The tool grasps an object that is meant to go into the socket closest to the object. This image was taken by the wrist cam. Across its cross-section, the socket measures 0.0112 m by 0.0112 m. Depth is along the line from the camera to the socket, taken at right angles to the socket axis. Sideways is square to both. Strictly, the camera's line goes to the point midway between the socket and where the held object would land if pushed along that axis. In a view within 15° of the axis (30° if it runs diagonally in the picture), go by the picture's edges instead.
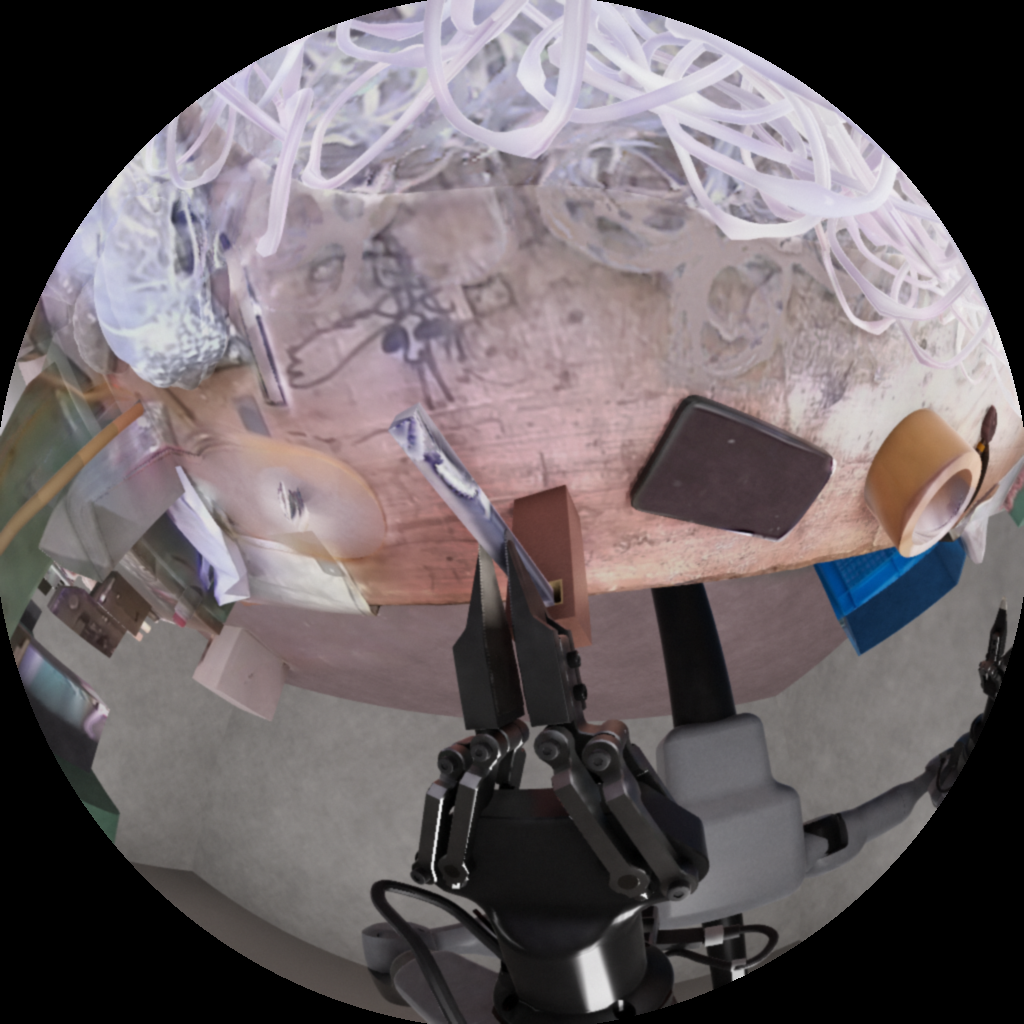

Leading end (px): (545, 599)
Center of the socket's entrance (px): (548, 593)
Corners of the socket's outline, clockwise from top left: (536, 586), (560, 580), (560, 602), (536, 607)
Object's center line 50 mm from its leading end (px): (486, 525)
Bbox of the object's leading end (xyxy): [535, 589, 554, 610]
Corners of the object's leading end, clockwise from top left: (535, 594), (553, 589), (554, 605), (536, 610)
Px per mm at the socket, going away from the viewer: 1.8
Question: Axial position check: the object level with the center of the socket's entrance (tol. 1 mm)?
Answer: No
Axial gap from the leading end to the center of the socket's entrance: 0.004 m
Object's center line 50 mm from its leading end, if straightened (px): (492, 519)
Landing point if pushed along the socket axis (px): (548, 604)
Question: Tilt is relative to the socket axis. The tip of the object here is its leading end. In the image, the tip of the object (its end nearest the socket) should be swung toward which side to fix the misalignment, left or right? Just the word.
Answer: left
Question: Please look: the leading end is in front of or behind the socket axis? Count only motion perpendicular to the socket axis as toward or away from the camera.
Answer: In front
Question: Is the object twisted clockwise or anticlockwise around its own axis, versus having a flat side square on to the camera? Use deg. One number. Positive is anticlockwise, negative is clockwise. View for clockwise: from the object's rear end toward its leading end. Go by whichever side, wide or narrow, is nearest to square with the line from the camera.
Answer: -28.3
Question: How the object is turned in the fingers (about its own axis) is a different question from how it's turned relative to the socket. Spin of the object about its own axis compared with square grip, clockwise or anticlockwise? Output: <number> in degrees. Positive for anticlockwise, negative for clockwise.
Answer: 1.0
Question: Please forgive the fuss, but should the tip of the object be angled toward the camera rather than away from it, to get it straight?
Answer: Yes
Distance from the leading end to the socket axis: 0.006 m
